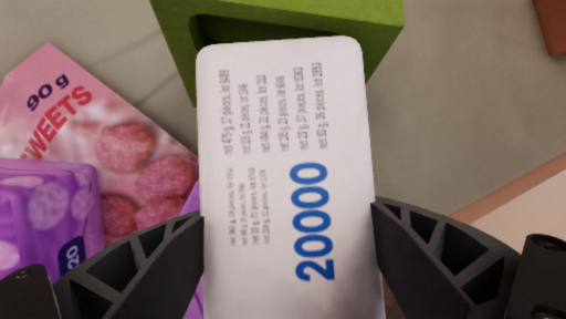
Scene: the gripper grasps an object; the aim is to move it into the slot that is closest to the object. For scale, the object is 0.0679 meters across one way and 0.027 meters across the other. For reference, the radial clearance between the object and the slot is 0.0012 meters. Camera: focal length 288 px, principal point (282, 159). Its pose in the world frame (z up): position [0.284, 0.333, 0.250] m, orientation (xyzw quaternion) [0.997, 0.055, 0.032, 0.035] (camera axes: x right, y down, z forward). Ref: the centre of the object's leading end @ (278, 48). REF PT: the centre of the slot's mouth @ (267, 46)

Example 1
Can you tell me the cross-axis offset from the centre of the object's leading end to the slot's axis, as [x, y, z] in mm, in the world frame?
[-5.1, -3.7, -9.0]
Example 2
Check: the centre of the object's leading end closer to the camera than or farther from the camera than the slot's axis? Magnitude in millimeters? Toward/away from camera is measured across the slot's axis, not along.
9.8 mm closer
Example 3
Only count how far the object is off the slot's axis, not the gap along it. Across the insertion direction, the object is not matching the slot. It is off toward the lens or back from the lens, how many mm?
Toward the lens, 9.8 mm.
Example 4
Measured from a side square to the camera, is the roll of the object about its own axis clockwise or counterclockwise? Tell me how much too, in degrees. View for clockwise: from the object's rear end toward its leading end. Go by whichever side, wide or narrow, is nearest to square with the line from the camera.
0°
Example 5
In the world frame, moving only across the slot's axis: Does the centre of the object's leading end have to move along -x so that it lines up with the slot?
Yes
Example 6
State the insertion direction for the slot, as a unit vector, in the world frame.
[0.00, 0.92, -0.38]
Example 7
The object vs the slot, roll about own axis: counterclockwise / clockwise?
Counterclockwise
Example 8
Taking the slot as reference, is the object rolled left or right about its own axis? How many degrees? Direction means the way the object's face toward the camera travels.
7° left
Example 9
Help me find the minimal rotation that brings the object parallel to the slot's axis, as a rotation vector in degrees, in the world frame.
[-12, -4, -9]
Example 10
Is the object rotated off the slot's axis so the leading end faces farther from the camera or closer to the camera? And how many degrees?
12° closer
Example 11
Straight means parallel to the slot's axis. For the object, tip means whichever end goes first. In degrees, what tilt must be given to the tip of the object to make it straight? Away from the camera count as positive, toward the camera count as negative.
+12°
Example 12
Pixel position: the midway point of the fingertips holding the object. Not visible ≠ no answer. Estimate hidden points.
(287, 211)
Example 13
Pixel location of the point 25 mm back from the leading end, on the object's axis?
(281, 105)
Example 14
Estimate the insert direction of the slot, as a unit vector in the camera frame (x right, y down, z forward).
[0.08, -0.94, 0.32]
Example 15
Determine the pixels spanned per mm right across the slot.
2.1
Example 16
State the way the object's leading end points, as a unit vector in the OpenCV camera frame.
[-0.06, -0.99, 0.09]
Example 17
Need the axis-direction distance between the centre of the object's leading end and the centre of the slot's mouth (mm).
8.4
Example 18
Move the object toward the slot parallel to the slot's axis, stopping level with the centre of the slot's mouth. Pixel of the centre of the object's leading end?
(279, 33)
